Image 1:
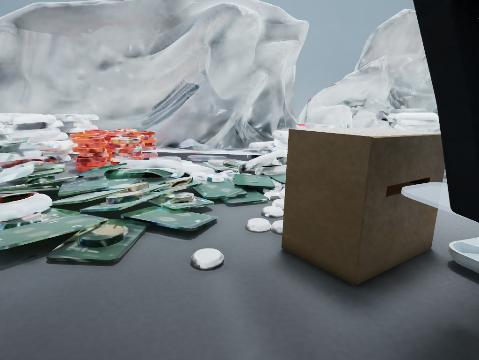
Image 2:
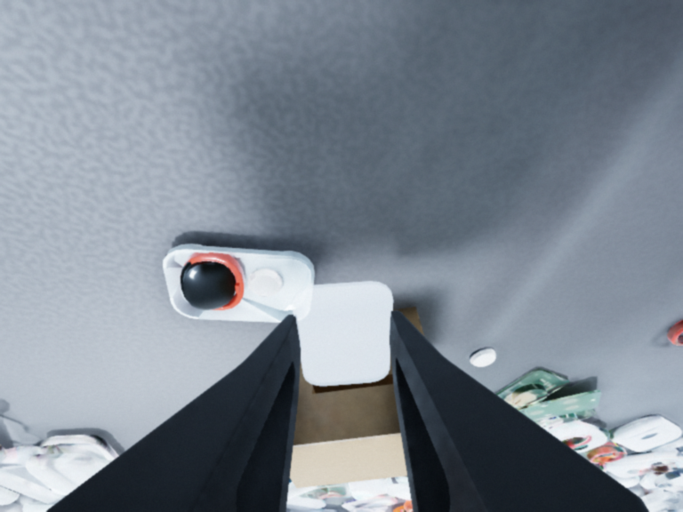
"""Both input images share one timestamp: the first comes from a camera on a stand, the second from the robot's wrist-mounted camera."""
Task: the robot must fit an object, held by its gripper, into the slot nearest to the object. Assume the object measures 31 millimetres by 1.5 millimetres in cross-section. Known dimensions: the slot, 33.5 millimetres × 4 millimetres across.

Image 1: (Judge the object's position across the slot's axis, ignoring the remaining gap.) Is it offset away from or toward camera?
Away
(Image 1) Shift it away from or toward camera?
Toward
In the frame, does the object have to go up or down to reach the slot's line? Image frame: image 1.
It has to go down in the frame.
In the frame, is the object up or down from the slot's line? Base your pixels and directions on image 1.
It's up from the line in the frame.
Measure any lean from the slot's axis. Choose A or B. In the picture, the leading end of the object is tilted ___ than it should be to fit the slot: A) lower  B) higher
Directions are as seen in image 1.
B
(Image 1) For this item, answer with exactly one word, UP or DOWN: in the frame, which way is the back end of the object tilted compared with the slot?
DOWN
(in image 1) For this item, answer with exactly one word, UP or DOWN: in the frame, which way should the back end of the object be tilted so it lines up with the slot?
UP
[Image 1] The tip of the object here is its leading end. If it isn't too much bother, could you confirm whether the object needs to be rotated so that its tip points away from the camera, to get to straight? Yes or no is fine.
No
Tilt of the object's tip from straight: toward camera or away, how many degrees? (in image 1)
Away, 4.4°
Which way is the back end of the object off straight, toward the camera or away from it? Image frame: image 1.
Toward the camera, by 4.4°.
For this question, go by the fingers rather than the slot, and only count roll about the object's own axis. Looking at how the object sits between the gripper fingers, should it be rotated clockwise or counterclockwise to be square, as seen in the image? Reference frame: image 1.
Clockwise
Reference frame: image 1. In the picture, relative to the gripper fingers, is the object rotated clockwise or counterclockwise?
It's rotated counterclockwise.
